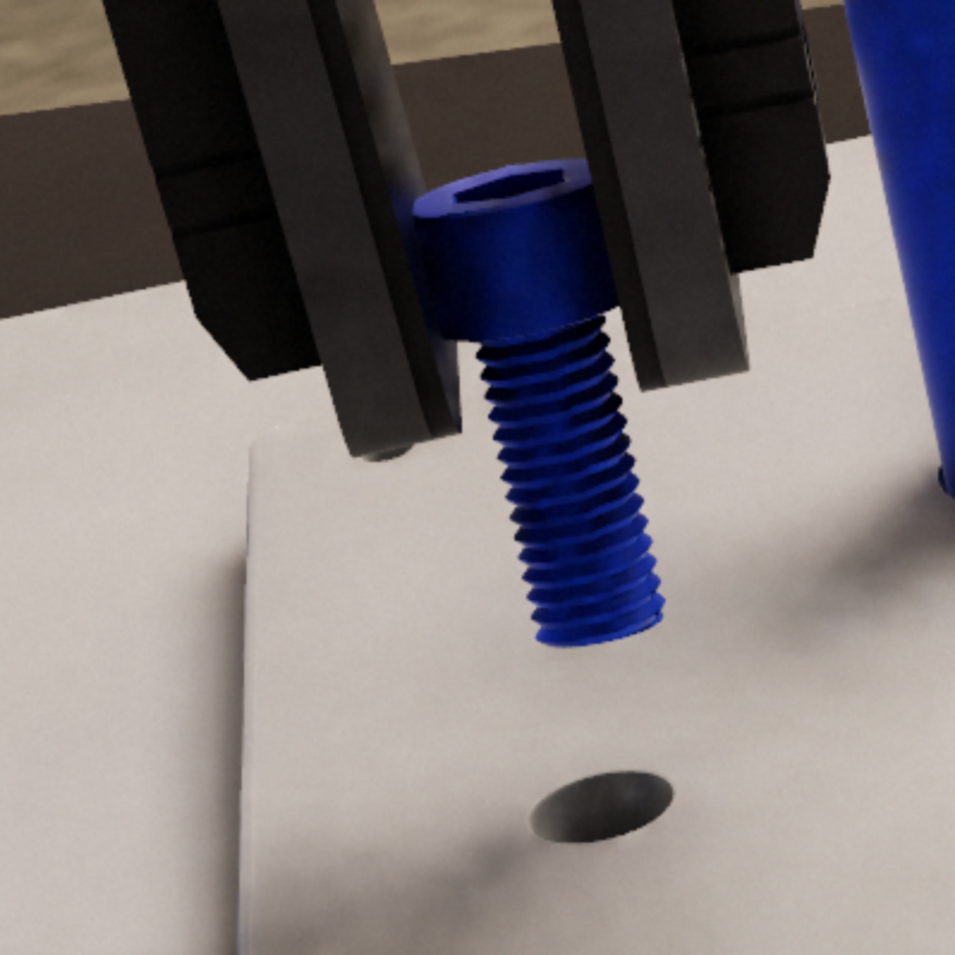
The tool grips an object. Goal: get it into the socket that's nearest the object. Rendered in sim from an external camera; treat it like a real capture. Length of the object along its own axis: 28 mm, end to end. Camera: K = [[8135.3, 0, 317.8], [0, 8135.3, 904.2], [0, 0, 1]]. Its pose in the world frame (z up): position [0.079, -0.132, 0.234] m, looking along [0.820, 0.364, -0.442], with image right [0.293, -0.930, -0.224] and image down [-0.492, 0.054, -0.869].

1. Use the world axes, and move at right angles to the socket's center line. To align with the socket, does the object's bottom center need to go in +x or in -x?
-x

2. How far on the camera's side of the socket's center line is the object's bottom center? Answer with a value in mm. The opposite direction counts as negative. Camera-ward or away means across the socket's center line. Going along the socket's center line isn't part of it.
-2

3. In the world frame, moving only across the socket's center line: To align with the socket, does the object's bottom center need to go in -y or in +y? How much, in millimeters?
2 mm +y

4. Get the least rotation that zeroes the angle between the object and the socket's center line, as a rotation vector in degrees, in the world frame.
[3, -11, 0]

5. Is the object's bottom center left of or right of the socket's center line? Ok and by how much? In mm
3 mm right

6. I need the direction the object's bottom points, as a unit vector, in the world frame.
[-0.18, -0.05, -0.98]

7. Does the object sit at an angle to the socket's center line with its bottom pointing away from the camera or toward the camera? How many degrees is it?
11° toward

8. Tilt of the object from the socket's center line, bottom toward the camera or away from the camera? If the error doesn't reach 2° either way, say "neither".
Toward

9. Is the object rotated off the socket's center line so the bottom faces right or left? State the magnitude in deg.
1° left

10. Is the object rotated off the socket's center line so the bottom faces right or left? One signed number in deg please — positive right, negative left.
-1

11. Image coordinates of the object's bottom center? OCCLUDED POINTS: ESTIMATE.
(602, 628)

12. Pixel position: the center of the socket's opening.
(600, 805)

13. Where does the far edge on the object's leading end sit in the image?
(597, 613)

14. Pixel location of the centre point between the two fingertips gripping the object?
(521, 244)

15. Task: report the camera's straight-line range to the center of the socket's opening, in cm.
50.0 cm

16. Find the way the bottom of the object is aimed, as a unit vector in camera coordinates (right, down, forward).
[0.21, 0.94, 0.27]

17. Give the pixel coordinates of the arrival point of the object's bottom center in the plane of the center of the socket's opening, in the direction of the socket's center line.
(637, 779)
